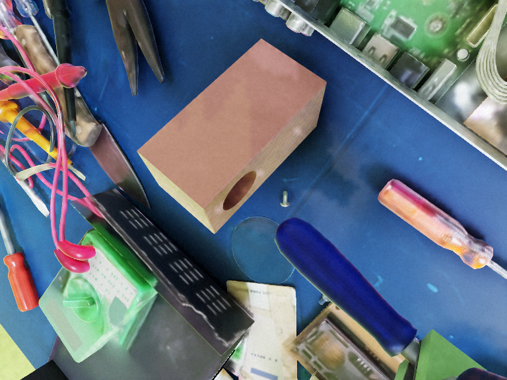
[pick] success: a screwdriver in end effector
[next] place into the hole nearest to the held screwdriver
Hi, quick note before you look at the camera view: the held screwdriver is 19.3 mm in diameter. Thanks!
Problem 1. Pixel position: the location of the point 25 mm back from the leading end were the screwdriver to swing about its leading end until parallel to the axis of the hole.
[325, 260]

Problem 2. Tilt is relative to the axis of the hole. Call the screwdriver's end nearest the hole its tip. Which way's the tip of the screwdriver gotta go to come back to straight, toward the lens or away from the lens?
Toward

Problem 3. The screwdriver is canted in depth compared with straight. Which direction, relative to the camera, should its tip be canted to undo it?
Toward the camera

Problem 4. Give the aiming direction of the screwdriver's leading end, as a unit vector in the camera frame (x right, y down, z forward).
[-0.66, -0.64, 0.39]

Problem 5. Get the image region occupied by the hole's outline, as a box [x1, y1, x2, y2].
[222, 170, 256, 210]

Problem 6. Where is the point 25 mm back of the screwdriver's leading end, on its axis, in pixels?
[321, 263]

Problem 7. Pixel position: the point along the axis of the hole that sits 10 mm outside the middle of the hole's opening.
[255, 203]

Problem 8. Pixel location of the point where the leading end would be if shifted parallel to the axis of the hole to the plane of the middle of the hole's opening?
[240, 190]

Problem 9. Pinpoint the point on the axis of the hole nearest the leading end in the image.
[282, 225]

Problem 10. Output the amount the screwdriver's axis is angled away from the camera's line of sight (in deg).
73.7

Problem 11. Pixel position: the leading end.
[282, 225]

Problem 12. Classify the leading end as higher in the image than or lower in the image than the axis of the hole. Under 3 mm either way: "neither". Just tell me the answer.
neither

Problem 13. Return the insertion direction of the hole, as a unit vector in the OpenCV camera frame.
[-0.75, -0.61, 0.27]

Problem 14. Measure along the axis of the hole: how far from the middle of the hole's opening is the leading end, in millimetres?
26.4 mm

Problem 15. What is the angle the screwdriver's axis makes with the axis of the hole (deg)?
8.7
